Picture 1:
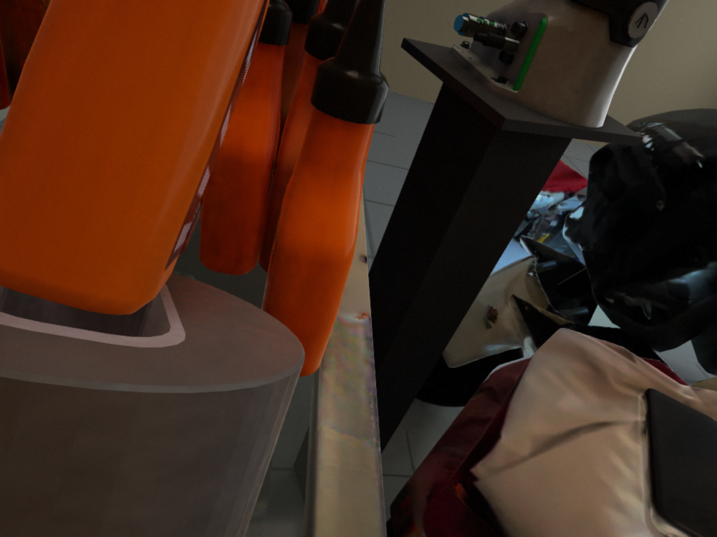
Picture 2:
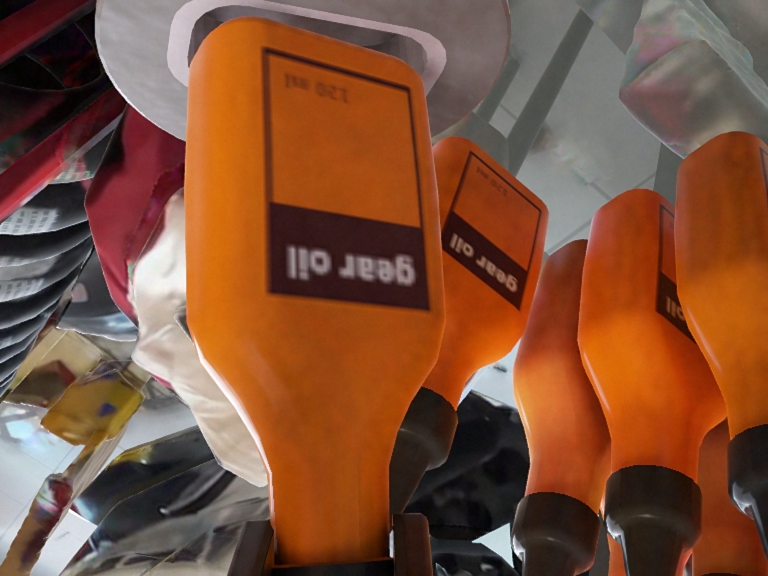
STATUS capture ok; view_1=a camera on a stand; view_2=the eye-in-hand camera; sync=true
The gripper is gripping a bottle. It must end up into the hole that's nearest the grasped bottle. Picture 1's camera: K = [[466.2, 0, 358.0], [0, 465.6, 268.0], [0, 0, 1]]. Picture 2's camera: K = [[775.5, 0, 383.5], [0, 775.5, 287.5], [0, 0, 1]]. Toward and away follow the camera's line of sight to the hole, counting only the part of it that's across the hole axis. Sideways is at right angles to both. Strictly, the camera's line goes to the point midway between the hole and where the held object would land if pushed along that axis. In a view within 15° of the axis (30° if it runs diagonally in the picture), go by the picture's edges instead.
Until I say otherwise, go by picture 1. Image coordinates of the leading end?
[85, 277]
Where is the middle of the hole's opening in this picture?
[86, 286]
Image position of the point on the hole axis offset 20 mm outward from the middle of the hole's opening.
[113, 199]
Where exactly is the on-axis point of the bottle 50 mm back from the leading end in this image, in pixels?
[166, 62]
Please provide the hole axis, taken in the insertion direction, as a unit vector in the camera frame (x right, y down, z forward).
[-0.32, 0.94, 0.05]
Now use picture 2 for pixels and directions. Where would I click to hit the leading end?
[309, 68]
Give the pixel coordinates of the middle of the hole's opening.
[309, 63]
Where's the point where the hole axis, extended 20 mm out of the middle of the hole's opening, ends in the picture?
[311, 132]
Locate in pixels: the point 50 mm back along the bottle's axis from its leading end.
[318, 255]
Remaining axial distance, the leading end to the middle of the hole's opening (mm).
1.8 mm
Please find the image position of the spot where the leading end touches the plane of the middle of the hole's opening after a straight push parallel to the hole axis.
[309, 61]
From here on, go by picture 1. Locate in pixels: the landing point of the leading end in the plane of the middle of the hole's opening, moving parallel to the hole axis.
[83, 285]
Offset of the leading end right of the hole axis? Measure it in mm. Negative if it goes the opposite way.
-0.7
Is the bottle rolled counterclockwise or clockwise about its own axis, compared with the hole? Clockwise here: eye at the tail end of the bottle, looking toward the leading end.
Clockwise
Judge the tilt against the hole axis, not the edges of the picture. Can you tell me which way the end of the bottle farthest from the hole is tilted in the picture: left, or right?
Right
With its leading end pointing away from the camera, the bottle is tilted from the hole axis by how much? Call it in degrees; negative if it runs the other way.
-1
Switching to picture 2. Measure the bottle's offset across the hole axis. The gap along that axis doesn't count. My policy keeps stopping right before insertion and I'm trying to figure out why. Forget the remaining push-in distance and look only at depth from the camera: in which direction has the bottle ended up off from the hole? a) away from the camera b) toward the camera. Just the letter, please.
b
